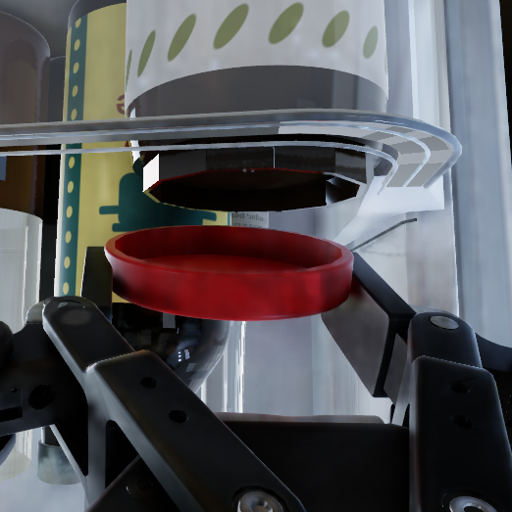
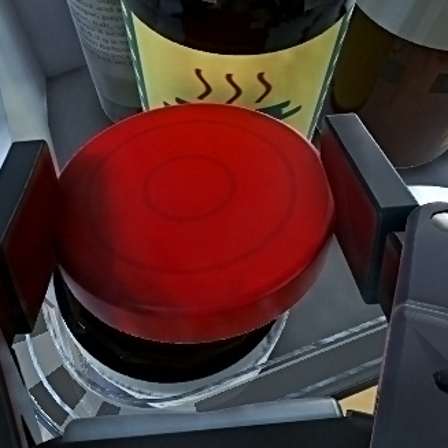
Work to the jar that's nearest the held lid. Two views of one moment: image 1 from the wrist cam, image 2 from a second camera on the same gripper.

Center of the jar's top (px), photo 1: (251,195)
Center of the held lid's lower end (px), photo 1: (224,244)
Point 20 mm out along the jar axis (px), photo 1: (250,269)
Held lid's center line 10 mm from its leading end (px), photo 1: (223,281)
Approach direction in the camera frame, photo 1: [0.05, -0.99, 0.16]
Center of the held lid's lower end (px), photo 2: (193,218)
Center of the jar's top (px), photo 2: (169,247)
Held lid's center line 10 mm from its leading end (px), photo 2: (189,189)
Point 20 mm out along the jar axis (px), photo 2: (163,216)
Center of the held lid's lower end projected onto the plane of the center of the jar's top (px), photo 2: (194,239)
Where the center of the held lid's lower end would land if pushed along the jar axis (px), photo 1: (225,195)

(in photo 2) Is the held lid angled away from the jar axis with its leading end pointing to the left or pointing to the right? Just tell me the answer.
Right

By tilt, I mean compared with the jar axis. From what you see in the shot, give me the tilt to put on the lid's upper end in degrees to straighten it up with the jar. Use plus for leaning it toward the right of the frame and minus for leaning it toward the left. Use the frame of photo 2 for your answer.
2°

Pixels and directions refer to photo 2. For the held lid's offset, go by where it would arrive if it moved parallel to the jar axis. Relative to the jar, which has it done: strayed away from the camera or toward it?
away

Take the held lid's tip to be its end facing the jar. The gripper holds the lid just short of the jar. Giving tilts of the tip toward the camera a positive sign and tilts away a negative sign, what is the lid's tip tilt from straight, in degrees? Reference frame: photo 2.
+18°

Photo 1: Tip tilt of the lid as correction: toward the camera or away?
As correction, the tip should be tilted 18° away from the camera.
